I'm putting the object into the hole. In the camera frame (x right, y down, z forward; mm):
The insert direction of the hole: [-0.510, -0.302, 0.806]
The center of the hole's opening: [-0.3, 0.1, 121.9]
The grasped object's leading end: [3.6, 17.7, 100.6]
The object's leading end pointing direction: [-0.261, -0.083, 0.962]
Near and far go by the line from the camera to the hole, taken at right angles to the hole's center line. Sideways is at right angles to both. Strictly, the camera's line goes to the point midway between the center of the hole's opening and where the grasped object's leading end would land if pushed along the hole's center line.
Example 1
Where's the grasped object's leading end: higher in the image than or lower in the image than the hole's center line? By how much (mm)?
13.3 mm lower
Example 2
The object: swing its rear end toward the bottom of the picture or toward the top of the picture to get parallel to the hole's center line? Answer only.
Down
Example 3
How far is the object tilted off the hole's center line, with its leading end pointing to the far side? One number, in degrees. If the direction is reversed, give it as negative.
21
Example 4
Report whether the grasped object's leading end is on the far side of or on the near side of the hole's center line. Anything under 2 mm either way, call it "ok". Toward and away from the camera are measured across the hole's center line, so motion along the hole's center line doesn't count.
ok
